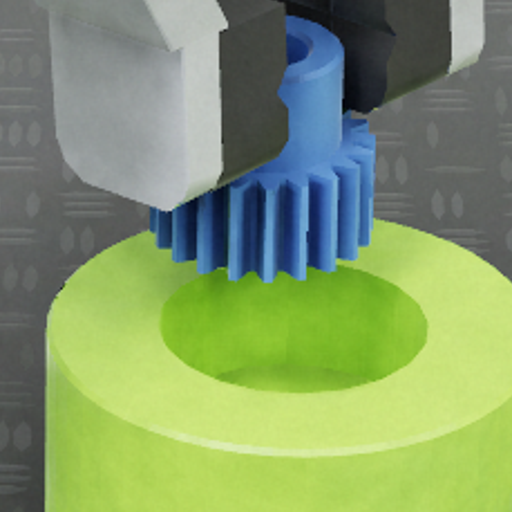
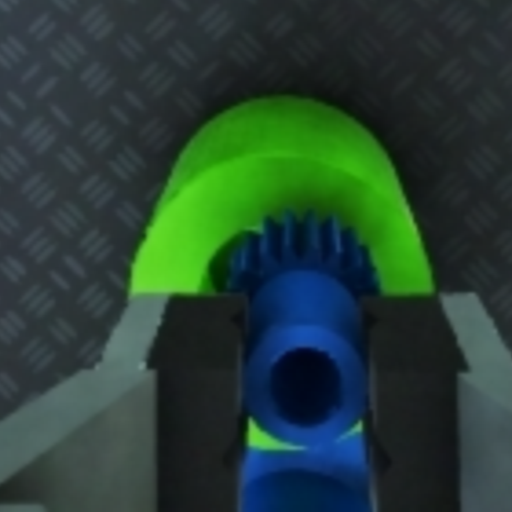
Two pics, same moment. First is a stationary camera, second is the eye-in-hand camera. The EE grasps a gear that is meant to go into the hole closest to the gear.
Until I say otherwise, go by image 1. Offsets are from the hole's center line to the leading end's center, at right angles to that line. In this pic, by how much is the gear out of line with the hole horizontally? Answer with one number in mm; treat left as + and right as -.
+3 mm

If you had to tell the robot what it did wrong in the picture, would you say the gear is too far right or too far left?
I'd say it's too far left.

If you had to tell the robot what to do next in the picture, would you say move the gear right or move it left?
I'd say move it right.

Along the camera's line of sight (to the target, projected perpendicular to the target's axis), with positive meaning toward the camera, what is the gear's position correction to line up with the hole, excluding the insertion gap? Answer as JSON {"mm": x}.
{"mm": 8}

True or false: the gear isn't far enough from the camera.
False

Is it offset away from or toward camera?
Away
